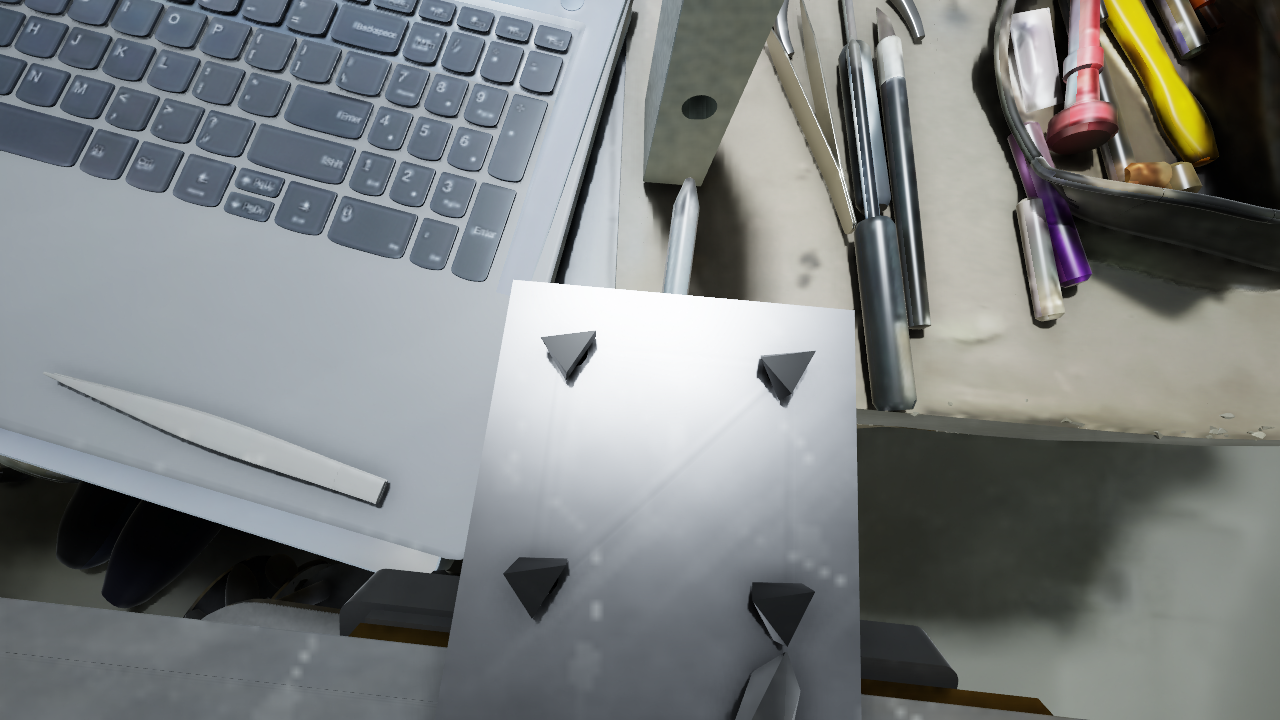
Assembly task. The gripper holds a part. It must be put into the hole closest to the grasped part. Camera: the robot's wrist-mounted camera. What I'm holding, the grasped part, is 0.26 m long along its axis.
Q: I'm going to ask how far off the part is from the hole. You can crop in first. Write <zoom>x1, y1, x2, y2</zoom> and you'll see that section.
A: <zoom>560, 50, 800, 290</zoom>
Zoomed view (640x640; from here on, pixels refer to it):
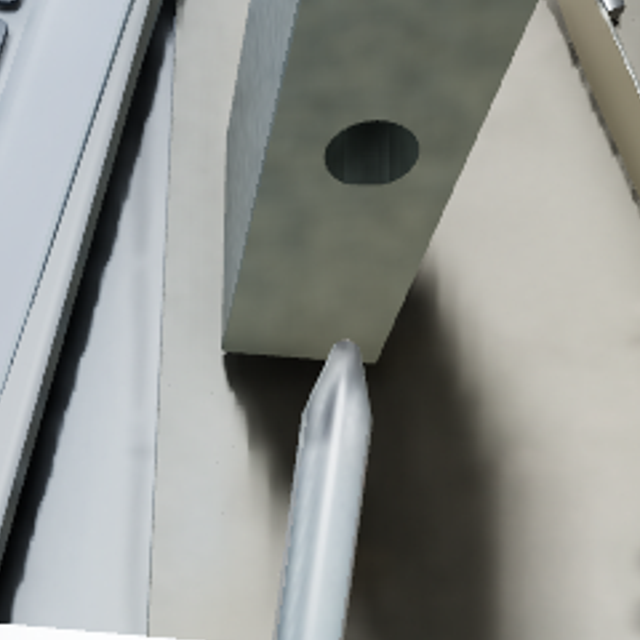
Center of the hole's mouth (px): (371, 155)
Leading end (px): (347, 338)
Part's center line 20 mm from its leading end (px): (324, 513)
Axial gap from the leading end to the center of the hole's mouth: 23 mm
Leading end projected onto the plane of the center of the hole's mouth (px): (348, 154)
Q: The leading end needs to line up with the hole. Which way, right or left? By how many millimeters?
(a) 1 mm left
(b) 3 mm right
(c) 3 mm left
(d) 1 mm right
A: b
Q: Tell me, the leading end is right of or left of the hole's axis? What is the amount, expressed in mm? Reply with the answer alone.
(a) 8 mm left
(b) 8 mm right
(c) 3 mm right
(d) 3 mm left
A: d
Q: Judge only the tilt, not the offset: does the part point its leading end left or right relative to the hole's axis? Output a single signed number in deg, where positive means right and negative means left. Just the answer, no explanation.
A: 7
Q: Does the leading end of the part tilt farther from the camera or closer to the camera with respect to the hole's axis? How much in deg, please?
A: 6° closer
